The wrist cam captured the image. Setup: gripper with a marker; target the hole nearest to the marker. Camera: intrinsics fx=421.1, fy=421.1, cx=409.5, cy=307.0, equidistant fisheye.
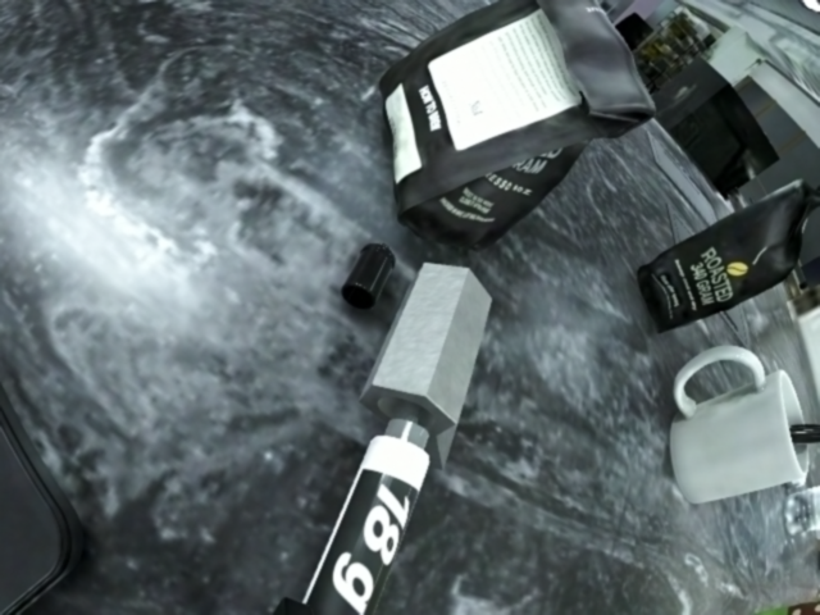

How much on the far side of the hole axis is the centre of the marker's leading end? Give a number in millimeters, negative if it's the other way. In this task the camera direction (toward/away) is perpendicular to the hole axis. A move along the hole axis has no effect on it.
-4.2
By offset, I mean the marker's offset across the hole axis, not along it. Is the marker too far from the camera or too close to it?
Too close to the camera, by 4.2 mm.
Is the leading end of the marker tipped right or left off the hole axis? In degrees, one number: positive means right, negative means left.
1
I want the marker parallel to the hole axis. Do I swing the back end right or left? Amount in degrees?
1 deg right
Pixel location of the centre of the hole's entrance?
[405, 412]
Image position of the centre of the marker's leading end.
[413, 416]
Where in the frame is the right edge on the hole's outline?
[434, 423]
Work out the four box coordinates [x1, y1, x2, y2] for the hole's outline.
[377, 397, 434, 427]
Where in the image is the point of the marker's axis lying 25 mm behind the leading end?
[384, 493]
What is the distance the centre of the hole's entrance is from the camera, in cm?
13.0 cm
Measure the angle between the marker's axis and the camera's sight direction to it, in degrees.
67
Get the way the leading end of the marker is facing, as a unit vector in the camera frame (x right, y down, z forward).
[0.32, -0.73, 0.60]
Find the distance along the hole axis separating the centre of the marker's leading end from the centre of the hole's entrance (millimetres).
1.9
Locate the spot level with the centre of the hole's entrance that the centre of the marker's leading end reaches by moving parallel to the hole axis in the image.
[415, 410]
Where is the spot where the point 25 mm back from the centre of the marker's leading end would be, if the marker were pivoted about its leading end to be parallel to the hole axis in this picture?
[385, 493]
